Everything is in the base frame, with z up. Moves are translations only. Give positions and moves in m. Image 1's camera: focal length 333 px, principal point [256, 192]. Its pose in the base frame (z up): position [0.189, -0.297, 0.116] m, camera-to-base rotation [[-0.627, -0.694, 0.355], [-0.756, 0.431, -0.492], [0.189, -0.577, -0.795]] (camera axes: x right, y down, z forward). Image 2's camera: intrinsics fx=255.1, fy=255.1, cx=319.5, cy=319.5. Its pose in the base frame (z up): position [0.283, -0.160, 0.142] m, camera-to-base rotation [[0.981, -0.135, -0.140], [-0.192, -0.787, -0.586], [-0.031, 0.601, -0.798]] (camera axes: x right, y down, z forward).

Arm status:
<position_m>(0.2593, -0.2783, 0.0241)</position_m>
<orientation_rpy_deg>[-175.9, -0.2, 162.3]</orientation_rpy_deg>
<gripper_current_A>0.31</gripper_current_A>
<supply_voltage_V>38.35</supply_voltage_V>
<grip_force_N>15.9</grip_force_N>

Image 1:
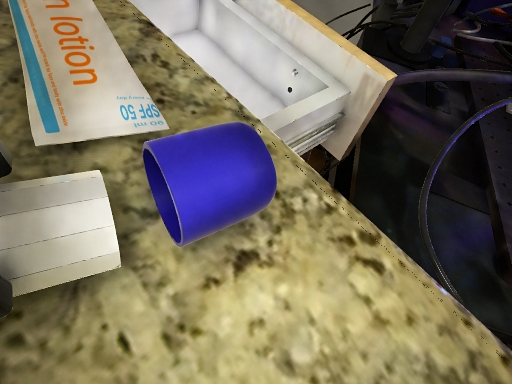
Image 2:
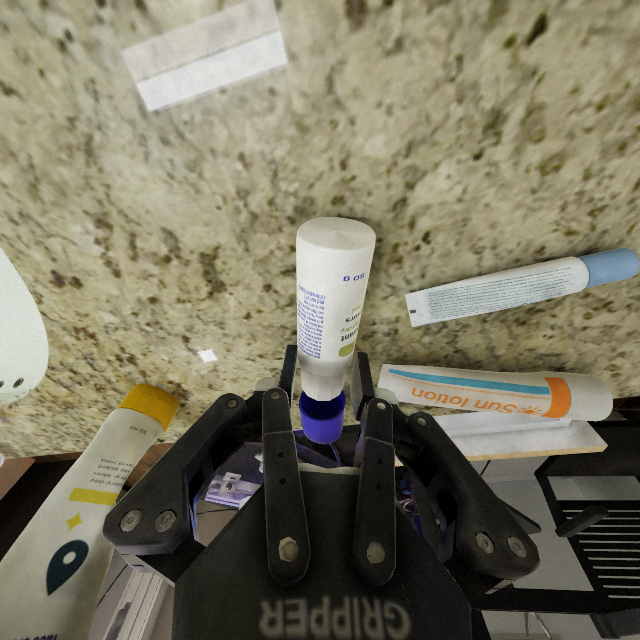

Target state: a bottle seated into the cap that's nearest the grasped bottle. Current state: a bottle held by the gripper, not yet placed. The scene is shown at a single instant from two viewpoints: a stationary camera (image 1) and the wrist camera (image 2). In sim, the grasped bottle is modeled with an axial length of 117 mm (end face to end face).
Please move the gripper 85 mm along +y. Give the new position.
(0.2593, -0.1933, 0.0241)
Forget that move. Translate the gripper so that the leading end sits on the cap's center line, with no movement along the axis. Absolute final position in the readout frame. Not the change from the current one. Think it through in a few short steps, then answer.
Now at (0.2593, -0.2783, 0.0241)
Move by (-0.0002, 0.0001, 0.0034)
x: 0.2593 - 0.0002 = 0.2591
y: -0.2783 + 0.0001 = -0.2782
z: 0.0241 + 0.0034 = 0.0275
So: (0.2591, -0.2782, 0.0275)
